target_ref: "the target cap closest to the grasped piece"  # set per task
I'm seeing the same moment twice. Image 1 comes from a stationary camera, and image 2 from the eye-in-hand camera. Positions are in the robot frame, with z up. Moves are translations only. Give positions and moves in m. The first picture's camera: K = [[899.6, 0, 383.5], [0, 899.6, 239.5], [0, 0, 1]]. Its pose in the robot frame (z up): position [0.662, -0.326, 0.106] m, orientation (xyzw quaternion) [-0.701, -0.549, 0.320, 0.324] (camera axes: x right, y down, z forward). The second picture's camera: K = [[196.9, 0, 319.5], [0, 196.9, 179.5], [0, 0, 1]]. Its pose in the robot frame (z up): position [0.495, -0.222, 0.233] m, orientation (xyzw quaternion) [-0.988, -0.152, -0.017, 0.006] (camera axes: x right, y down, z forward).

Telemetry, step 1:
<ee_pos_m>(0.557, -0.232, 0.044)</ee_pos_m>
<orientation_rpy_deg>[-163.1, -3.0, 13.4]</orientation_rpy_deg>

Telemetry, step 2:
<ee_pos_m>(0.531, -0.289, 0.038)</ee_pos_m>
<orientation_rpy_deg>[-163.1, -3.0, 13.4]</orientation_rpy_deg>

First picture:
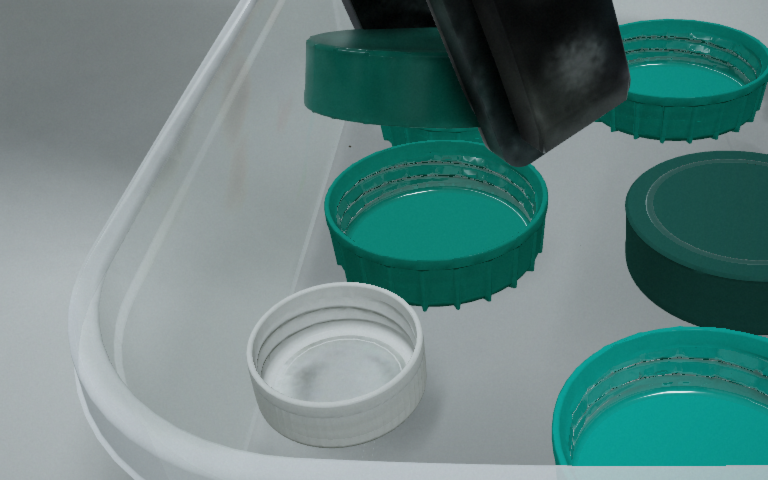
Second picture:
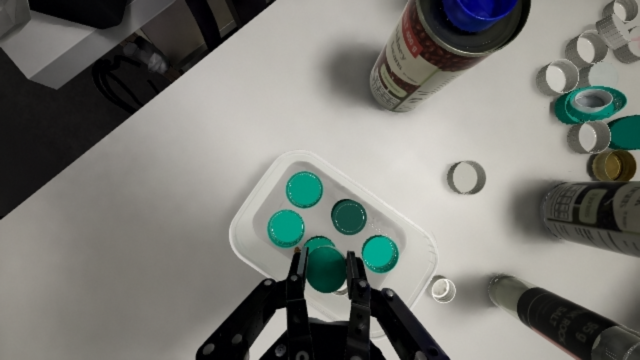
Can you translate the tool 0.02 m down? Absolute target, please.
(0.531, -0.289, 0.018)
